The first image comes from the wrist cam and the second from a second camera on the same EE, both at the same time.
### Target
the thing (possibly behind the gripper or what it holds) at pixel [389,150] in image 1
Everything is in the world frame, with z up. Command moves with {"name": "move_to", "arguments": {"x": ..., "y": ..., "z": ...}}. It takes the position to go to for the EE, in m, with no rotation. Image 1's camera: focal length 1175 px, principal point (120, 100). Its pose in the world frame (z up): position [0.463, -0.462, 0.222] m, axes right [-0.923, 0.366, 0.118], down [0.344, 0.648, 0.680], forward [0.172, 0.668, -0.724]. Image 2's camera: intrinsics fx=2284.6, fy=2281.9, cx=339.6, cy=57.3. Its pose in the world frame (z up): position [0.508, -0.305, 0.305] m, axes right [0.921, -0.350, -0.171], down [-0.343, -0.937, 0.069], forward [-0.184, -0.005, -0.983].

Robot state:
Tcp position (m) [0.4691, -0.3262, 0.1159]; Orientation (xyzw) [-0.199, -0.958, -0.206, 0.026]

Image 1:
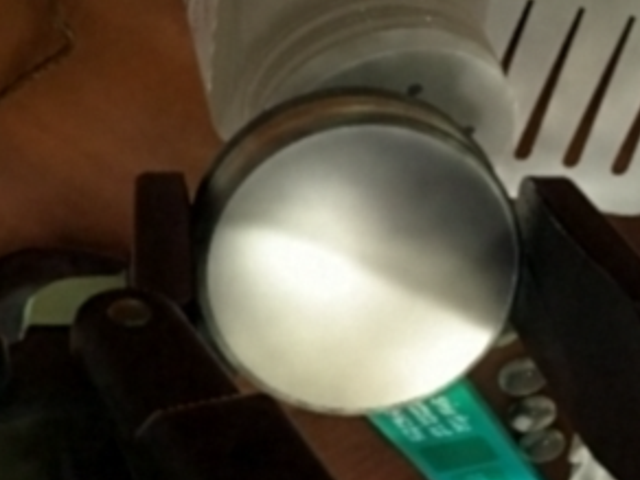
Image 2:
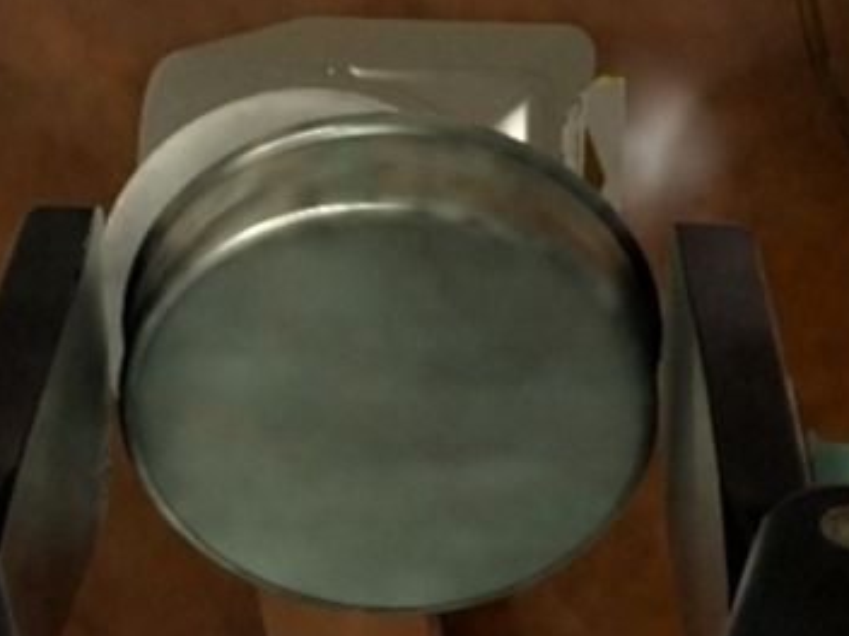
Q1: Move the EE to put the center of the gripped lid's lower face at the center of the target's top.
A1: {"name": "move_to", "arguments": {"x": 0.4588, "y": -0.3232, "z": 0.1007}}
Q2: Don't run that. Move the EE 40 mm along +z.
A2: {"name": "move_to", "arguments": {"x": 0.4691, "y": -0.3262, "z": 0.1559}}
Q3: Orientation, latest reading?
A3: [-0.199, -0.958, -0.206, 0.026]
